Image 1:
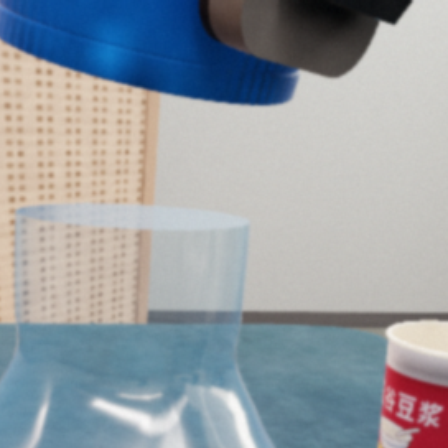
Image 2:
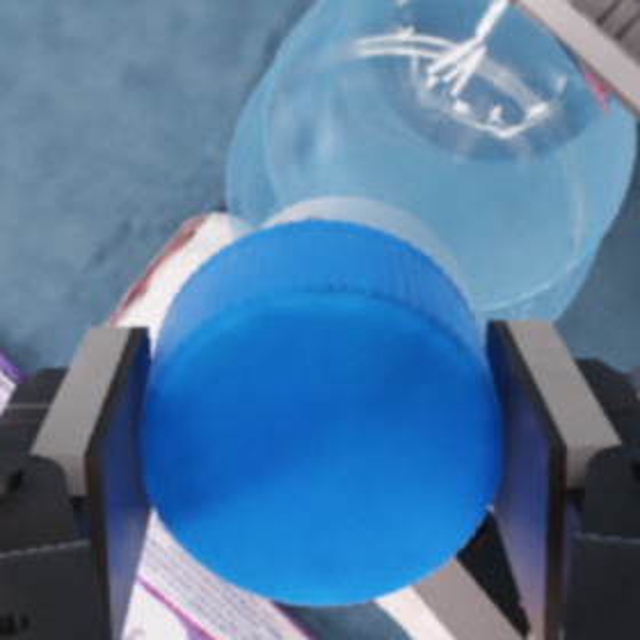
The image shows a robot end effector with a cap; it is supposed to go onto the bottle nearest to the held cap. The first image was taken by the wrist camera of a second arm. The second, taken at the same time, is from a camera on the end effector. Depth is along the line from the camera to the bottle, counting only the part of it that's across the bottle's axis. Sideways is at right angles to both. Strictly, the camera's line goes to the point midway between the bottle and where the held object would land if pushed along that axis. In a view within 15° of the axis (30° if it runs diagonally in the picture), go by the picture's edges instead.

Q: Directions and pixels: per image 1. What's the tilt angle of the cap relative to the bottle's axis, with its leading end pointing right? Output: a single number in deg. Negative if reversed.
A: -9

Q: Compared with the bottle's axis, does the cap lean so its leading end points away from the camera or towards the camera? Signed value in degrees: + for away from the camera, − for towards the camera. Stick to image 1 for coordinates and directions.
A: 11

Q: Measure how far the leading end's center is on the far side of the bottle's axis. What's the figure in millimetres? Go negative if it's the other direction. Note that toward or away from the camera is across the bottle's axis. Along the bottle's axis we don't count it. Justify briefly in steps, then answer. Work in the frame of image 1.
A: Image 1: leading end at (143, 60), bottle at (132, 213)
Image 2: leading end at (318, 372), bottle at (349, 312)
Let g be the gap along the axis, d the offset away from image 1's camera, and s the offset to the right in image 1
s ≈ 0.5 mm
In image 1 it looks 18.9 mm out along the axis: 0.99 g + 0.1 d = 18.9
In image 2 it looks -0.2 mm across the axis (right is positive): -0.96 d + 0.26 s = -0.2
Solving: g = 19.1 mm, d = 0.3 mm
Final answer: 0.3
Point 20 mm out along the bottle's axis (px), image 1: (140, 51)
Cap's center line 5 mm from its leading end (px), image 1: (152, 16)
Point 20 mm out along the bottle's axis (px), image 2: (315, 380)
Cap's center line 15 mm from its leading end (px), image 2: (320, 434)
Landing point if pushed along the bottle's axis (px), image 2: (350, 308)
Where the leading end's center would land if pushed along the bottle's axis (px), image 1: (136, 213)

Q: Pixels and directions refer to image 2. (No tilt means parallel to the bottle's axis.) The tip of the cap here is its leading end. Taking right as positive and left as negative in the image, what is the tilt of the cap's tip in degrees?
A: -13°

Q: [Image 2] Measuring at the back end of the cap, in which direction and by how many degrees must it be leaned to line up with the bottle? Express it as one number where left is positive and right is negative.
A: +13°
